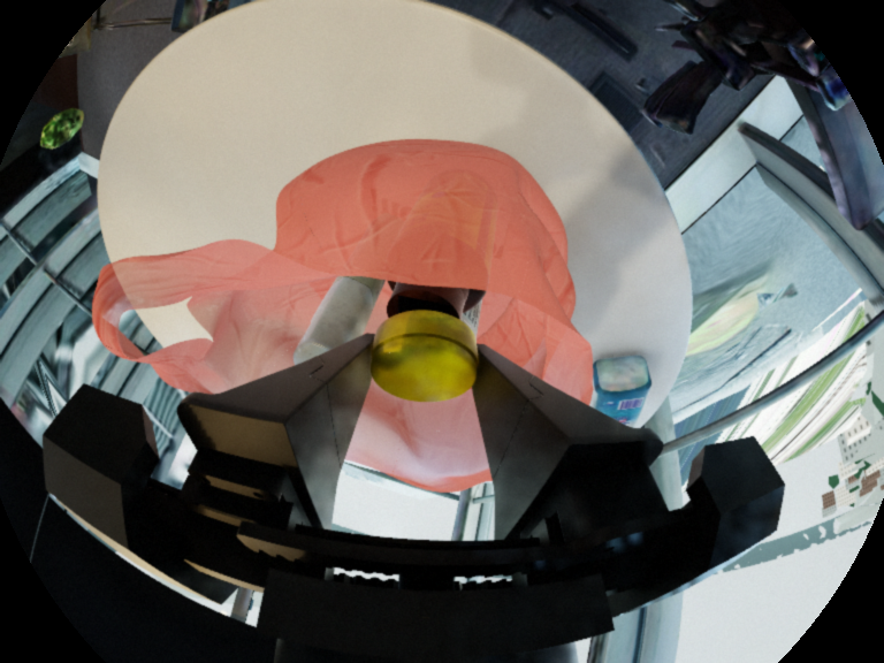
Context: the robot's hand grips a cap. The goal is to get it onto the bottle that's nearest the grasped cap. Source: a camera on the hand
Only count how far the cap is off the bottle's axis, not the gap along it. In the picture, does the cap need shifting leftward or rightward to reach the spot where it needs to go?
It needs shifting leftward.

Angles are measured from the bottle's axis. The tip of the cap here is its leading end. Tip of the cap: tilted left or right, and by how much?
Left by 9°

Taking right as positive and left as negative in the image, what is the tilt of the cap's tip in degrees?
-9°

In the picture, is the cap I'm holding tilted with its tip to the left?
Yes

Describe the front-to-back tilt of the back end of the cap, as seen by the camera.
Leaning toward the camera

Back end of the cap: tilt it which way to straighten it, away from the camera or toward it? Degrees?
Away from the camera, 2°
